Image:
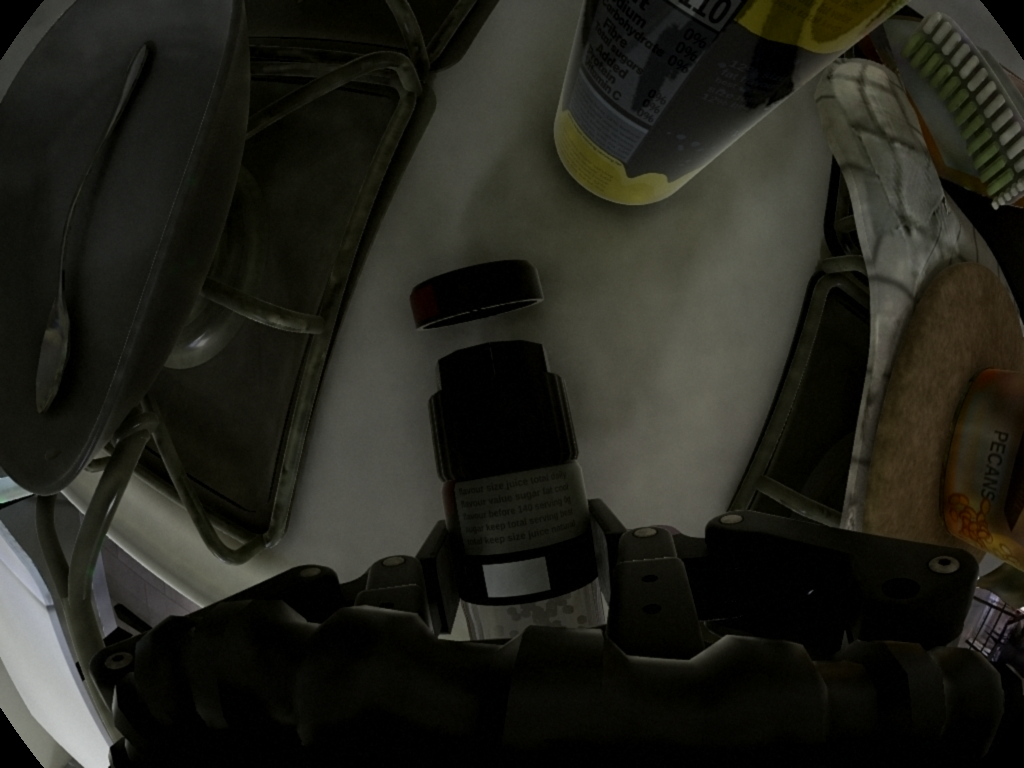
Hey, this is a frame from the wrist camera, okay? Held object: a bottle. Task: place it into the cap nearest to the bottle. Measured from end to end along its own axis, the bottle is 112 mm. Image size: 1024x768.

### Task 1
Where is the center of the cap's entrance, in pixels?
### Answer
(480, 314)

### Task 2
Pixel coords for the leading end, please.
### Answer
(490, 360)

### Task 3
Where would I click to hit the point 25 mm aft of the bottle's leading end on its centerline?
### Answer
(503, 438)

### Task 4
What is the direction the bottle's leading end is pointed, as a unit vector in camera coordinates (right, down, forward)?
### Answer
[-0.17, -0.96, 0.22]

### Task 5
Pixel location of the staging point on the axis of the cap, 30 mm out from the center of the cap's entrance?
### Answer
(502, 406)

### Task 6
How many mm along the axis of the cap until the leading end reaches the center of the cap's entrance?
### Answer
14.8 mm

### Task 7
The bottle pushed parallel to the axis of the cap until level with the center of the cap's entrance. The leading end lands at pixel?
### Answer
(479, 314)

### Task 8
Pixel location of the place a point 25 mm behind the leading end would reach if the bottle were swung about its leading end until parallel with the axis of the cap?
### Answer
(509, 436)

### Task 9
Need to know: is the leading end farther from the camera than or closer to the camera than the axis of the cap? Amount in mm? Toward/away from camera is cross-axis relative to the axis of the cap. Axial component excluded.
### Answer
Unclear from this view: somewhere between 6.0 mm closer and 12.0 mm farther. A closer look or another angle would help.

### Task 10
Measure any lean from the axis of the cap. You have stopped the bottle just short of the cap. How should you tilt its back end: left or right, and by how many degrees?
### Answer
Right, 4°

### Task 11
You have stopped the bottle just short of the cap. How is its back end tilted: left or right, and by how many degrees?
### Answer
Left, 4°

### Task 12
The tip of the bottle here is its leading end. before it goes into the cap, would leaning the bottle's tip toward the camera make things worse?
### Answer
no

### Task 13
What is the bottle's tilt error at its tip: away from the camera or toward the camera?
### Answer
The tip is off by 19° away from the camera.
